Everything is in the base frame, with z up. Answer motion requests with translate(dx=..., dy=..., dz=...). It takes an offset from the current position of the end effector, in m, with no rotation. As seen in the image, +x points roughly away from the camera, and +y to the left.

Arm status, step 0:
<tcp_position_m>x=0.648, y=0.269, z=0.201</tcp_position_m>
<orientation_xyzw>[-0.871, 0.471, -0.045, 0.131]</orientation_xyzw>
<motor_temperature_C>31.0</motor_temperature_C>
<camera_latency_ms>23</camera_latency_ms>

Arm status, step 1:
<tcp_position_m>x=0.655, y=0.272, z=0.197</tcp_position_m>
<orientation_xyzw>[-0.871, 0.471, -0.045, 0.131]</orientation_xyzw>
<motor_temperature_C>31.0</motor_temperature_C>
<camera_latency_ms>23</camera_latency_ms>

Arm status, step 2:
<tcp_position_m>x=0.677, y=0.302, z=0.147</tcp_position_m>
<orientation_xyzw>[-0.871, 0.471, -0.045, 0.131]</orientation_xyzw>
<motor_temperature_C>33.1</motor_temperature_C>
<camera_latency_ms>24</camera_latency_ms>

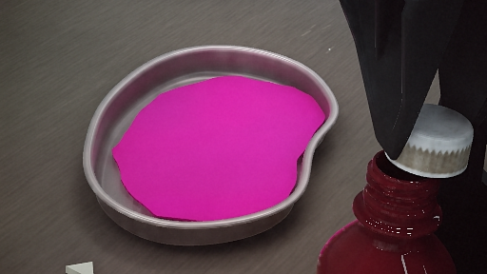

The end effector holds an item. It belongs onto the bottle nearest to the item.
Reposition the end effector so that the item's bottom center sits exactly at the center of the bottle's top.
translate(dx=-0.001, dy=0.007, dz=-0.003)
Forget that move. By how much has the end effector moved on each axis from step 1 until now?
x=0.022, y=0.030, z=-0.050
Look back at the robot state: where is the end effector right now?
x=0.677, y=0.302, z=0.147
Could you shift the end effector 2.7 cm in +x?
translate(dx=0.027, dy=0.000, dz=0.000)
